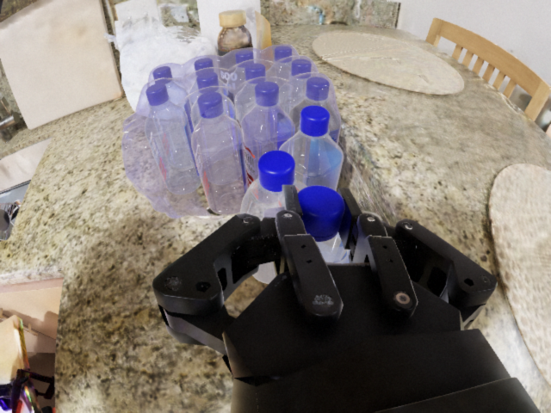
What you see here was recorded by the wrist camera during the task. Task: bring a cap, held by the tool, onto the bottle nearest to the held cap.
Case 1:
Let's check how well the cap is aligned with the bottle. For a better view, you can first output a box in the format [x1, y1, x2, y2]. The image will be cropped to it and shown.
[250, 170, 370, 290]
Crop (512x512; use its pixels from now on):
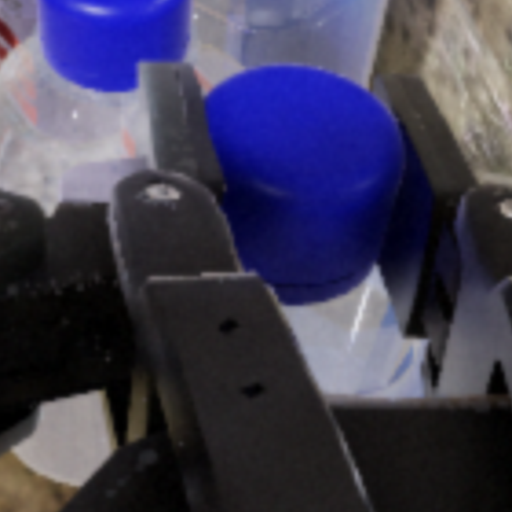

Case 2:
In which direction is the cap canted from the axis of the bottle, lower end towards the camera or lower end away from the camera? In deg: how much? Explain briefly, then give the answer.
If it were straight, the cap would be seen about 36° from end-on
It's seen about 46° from end-on
Its tail end leans 46 - 36 = 10° away from the camera, so its lower end points towards the camera
=> 10 degrees towards

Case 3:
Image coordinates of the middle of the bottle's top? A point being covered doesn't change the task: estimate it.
(358, 272)

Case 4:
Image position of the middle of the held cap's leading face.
(280, 229)

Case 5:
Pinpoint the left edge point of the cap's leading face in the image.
(183, 205)

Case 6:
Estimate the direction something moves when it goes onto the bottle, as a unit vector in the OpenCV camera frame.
[0.01, 0.62, 0.78]

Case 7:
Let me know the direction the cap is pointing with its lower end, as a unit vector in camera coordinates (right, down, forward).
[-0.05, 0.74, 0.67]

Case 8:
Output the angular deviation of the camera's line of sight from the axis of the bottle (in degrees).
34

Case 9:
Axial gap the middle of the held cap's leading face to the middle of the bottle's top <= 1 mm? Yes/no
No

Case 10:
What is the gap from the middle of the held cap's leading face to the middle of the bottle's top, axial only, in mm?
6.3

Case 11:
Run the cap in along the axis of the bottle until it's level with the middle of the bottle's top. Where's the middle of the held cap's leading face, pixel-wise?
(276, 254)

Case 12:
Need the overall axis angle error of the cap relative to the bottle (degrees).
10
